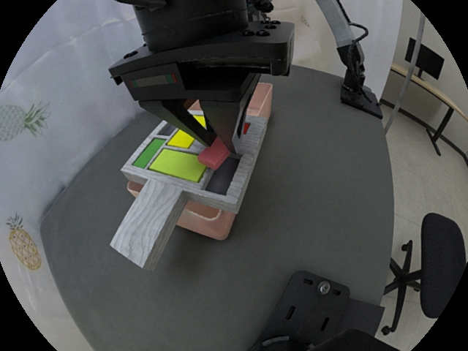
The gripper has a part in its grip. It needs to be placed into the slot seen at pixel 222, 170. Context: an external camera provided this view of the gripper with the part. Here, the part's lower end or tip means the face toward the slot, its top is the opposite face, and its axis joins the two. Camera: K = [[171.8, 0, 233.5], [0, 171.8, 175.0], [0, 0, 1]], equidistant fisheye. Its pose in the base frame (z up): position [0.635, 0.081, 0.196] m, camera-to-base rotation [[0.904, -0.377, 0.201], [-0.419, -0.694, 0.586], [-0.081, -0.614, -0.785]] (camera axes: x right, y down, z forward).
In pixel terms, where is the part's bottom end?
(221, 150)
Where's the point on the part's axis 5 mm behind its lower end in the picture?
(220, 146)
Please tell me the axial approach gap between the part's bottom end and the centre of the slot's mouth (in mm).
5.3 mm
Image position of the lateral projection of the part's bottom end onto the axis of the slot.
(221, 166)
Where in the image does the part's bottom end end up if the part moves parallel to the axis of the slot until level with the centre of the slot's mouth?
(222, 154)
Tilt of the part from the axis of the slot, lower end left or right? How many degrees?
Right, 1 deg
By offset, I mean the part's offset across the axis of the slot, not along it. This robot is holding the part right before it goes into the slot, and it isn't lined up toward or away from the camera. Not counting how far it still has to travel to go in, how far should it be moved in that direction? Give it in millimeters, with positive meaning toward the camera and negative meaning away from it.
+18.6 mm
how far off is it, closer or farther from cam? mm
farther, 18.6 mm
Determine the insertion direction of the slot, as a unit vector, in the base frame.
[0.00, 0.00, -1.00]
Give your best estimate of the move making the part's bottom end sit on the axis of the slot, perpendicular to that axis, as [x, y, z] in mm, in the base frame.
[-6.8, -17.5, 0.0]
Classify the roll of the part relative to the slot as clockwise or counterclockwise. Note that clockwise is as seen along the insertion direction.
Clockwise
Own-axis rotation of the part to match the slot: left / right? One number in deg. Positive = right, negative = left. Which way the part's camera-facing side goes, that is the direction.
14
